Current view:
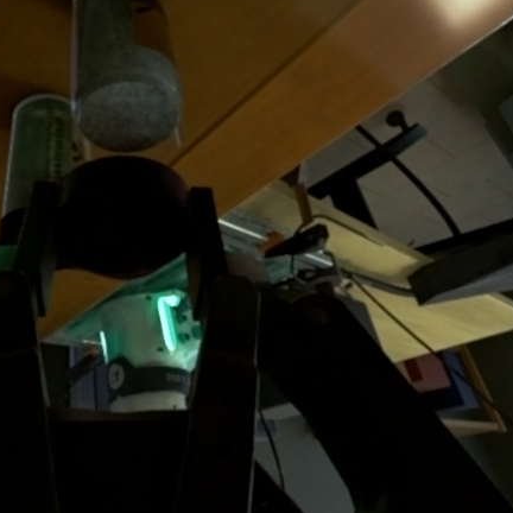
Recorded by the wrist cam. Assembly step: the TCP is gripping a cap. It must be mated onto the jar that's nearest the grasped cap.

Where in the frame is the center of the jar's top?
(128, 120)
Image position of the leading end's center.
(121, 204)
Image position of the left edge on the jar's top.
(78, 123)
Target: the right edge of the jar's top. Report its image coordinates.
(178, 117)
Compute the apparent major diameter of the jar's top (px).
99 px
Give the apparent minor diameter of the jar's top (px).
70 px
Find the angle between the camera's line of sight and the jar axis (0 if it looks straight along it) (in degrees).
46°
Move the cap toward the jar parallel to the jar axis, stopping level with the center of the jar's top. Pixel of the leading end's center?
(116, 121)
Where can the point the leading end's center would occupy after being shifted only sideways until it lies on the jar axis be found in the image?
(134, 203)
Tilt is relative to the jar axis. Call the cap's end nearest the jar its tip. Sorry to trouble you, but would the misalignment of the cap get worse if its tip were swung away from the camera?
Yes
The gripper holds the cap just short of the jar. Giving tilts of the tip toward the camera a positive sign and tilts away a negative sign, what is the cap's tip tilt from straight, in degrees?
-6°
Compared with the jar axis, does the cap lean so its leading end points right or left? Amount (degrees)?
Right, 1°
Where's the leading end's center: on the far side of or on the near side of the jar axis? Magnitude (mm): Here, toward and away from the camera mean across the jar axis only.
Near side, 0.1 mm
